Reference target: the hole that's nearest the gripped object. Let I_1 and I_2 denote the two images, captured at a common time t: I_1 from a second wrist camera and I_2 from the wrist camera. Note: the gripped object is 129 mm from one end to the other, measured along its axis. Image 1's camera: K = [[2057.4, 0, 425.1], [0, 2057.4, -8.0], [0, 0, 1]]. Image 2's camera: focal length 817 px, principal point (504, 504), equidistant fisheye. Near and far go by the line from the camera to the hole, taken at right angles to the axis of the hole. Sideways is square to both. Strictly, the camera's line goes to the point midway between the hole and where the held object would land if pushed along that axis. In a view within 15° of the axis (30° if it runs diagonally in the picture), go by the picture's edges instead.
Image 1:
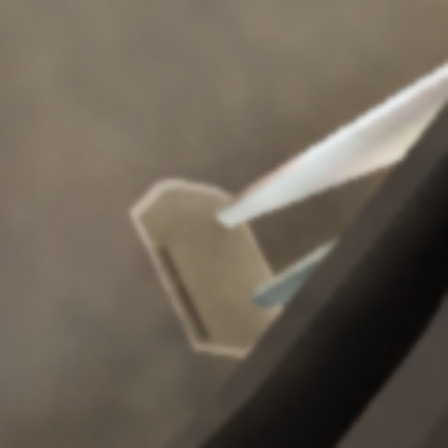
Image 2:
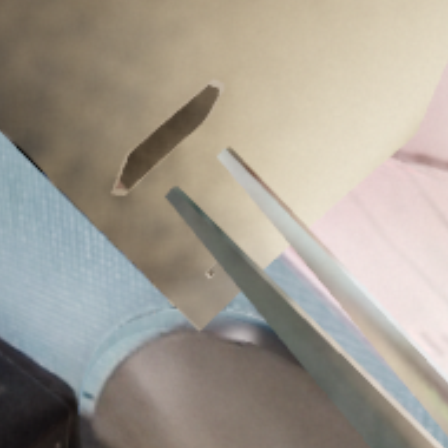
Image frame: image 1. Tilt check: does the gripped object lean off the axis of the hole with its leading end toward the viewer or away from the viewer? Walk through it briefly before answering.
If it were straight, the gripped object would be seen about 26° from end-on
It's seen about 23° from end-on
Its rear end leans 26 - 23 = 3° toward the viewer, so its leading end points away from the viewer
Answer: away
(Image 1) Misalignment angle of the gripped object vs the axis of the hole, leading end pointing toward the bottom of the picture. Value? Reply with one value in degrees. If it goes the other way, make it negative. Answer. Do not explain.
-2
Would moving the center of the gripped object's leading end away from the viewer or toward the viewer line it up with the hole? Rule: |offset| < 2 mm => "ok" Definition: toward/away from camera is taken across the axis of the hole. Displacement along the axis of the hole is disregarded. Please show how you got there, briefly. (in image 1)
Image 1: leading end at (242, 257), hole at (214, 271)
Image 2: leading end at (196, 170), hole at (166, 137)
Let g be the gap along the axis, d the offset away from image 1's camera, and s the offset downward in image 1
s ≈ 0.2 mm
In image 1 it looks 2.5 mm out along the axis: 0.42 g + 0.91 d = 2.5
In image 2 it looks 5.0 mm out along the axis: 0.93 g + 0.36 d - 0.02 s = 5.0
Solving: g = 5.3 mm, d = 0.3 mm
Answer: ok
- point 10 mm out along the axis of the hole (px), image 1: (260, 243)
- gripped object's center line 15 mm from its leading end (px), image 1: (312, 222)
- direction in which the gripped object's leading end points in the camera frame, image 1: [-0.43, 0.29, 0.86]
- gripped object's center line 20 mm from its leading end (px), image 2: (312, 296)
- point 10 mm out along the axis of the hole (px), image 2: (224, 196)
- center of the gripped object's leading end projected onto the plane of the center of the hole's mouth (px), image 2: (166, 139)
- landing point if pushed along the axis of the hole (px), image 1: (218, 271)
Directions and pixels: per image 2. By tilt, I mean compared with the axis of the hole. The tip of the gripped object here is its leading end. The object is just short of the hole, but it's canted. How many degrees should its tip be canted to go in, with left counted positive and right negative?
+2°
